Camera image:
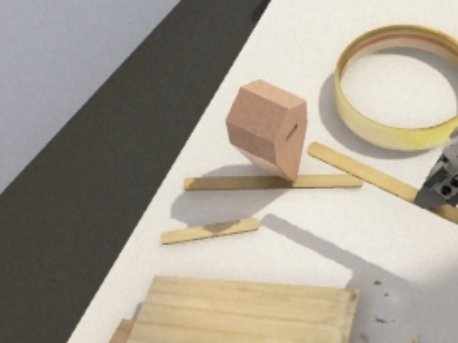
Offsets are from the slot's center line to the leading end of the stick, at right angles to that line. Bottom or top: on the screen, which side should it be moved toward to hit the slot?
top
